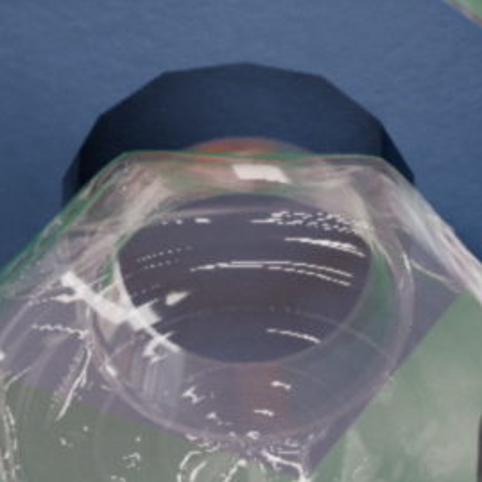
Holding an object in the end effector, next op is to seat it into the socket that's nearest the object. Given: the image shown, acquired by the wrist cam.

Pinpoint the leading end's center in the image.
(245, 263)
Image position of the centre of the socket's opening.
(241, 241)
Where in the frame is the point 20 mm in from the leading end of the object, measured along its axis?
(247, 338)
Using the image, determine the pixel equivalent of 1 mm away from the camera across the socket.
5.3
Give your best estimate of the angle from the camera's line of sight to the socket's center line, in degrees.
29
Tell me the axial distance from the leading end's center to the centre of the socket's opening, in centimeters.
0.71
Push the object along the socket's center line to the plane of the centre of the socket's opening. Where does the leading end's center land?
(242, 241)
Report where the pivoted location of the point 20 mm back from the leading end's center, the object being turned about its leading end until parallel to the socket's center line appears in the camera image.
(255, 339)
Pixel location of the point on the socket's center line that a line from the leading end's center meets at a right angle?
(244, 263)
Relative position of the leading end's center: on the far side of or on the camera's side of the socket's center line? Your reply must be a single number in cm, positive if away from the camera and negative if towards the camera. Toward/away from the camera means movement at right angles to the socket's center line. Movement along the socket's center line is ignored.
0.00
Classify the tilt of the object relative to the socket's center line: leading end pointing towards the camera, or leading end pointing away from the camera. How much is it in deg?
1° away
